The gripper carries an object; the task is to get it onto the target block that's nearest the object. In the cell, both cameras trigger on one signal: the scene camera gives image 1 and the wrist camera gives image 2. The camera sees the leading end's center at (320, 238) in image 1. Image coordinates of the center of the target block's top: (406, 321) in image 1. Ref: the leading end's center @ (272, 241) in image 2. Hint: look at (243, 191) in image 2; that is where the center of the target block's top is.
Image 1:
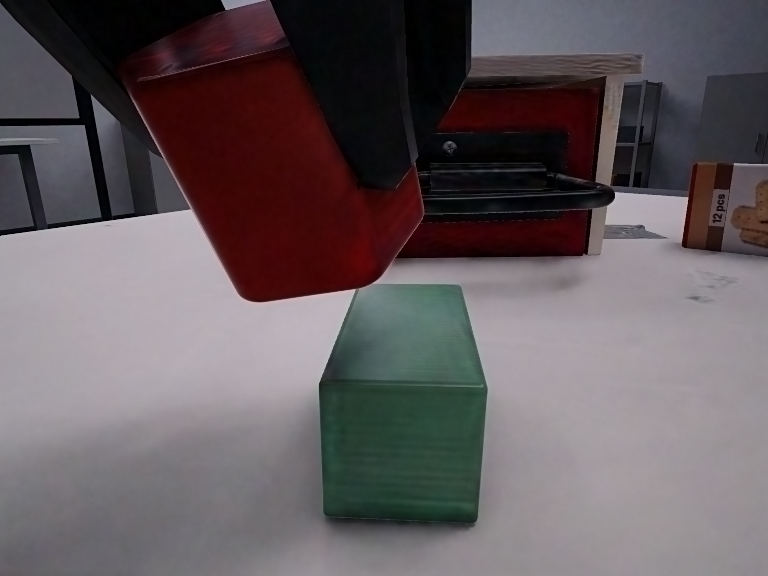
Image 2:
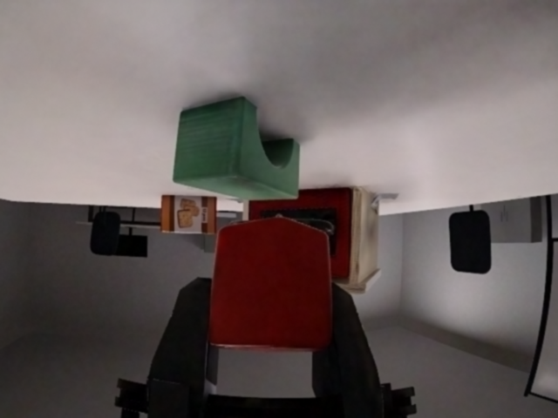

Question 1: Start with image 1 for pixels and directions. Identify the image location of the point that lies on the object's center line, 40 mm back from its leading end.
(246, 33)
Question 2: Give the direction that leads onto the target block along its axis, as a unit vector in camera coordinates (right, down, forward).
[0.01, 0.95, 0.31]
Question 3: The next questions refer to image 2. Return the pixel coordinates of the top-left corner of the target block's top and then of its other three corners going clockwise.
(171, 182), (237, 176), (299, 199), (247, 200)
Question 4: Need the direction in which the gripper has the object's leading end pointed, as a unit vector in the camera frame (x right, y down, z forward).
[0.02, -0.86, 0.51]
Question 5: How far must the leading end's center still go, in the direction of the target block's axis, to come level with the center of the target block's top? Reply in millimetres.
21.0 mm
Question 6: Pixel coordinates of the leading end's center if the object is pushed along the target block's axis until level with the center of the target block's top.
(273, 187)
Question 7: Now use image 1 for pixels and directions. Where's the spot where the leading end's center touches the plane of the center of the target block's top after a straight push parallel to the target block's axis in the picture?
(325, 332)
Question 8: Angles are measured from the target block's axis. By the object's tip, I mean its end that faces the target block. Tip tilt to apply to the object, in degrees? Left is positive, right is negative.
+12°
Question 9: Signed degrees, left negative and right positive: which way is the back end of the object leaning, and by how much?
-12°
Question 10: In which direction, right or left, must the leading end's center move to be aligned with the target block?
Right
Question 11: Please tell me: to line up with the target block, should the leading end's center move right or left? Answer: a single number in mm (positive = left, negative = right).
-18.2
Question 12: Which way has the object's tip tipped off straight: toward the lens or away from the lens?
Away from the lens, by 23°.
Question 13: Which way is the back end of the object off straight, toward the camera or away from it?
Toward the camera, by 23°.
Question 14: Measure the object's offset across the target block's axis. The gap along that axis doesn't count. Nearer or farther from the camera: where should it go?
farther
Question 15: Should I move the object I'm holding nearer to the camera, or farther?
I should move it farther.
